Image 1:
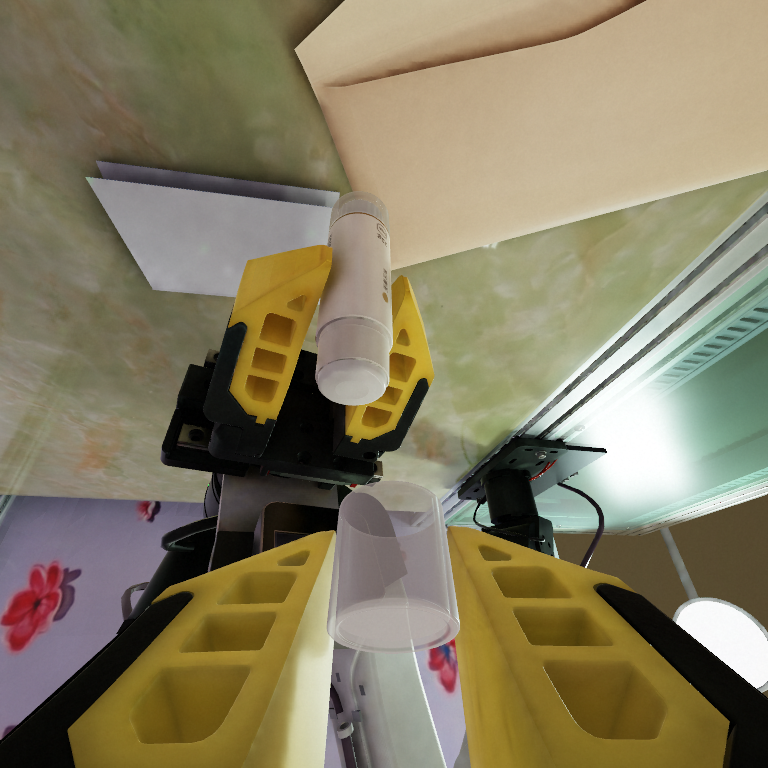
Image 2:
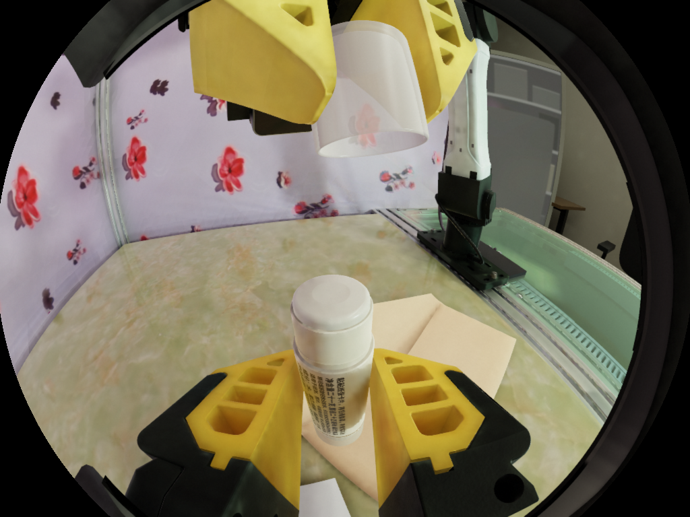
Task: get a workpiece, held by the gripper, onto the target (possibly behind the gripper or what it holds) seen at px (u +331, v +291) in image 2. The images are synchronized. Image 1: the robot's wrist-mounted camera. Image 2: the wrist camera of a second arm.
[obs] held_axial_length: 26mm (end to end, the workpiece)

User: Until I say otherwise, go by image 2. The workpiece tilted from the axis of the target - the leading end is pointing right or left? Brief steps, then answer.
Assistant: Leading end at [372, 146]
20 mm back along its center line: [359, 70]
If it were straight, that would be at [374, 62]
The difference has a component of 13.9 px left
At about 4.42 px/mm, that's 13.9 / 4.42 = 3.1 mm
Its rear end leans asin(3.1 / 20) = 9° that way, so its leading end points right
Answer: Right

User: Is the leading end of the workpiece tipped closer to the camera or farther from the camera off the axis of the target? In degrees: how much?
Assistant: 14 deg closer

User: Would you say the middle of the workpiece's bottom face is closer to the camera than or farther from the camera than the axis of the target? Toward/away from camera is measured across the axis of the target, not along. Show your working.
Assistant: Image 2: leading end at [372, 146], target at [331, 291]
Image 1: leading end at [390, 511], target at [352, 390]
Let g be the gap along the axis, d the offset away from image 2's camera, and s the offset to the right in image 2
s ≈ 9.1 mm
In image 2 it looks 31.1 mm out along the axis: 0.81 g + 0.58 d - 0.05 s = 31.1
In image 1 it looks 29.7 mm out along the axis: 0.83 g - 0.51 d + 0.23 s = 29.7
Solving: g = 35.9 mm, d = 4.3 mm
Answer: Farther
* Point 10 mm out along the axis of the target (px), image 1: [351, 419]
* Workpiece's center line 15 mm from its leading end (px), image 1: [392, 573]
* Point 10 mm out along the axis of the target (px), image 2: [330, 257]
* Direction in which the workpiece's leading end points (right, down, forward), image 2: [0.14, 0.96, 0.24]
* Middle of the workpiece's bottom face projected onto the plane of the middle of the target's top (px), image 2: [365, 283]
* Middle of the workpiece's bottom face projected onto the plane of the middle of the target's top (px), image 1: [386, 390]
